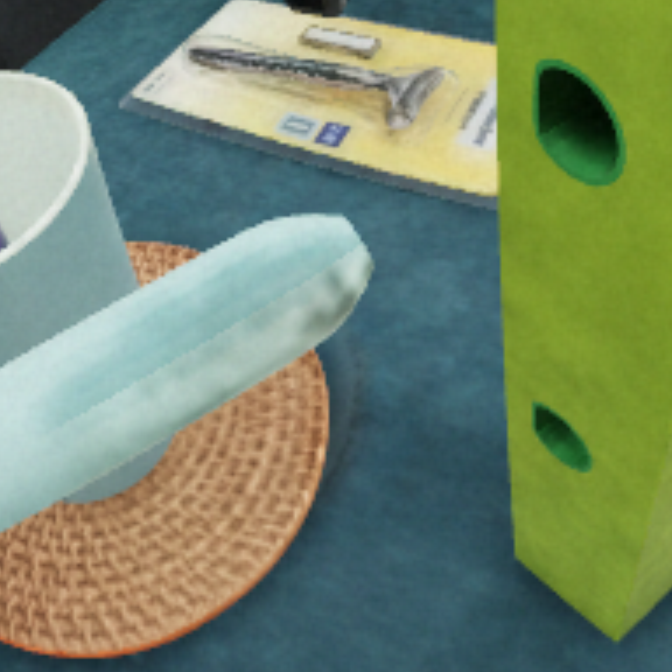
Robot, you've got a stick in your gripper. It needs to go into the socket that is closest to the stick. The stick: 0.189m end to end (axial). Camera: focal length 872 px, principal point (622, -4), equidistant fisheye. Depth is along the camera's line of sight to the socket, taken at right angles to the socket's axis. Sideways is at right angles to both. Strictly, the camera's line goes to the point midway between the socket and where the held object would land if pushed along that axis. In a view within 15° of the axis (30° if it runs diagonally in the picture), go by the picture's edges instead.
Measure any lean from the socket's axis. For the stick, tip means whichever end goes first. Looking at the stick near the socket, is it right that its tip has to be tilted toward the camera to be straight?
No
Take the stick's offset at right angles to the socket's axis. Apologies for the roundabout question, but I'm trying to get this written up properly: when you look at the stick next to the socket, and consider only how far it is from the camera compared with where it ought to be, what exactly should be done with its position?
Move it closer to the camera
